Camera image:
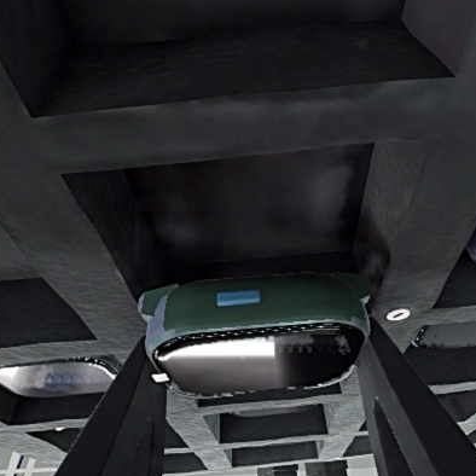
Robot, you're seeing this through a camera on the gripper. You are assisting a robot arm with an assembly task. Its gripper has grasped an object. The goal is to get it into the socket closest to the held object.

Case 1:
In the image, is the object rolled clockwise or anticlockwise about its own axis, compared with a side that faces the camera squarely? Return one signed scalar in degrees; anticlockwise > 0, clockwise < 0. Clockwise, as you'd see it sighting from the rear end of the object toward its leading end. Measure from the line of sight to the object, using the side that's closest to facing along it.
-1

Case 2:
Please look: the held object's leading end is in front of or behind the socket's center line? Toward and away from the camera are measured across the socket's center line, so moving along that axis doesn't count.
behind

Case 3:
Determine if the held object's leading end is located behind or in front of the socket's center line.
behind

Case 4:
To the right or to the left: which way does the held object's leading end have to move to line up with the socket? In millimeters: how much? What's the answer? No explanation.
1 mm right
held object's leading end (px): [256, 305]
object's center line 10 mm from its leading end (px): [259, 348]
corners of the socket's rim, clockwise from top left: [55, 169], [432, 135], [372, 313], [155, 334]
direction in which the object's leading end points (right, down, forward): [-0.08, -0.72, 0.69]
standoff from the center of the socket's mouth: 2 mm
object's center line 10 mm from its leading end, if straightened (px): [259, 347]
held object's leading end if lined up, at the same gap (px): [258, 268]
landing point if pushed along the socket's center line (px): [255, 298]
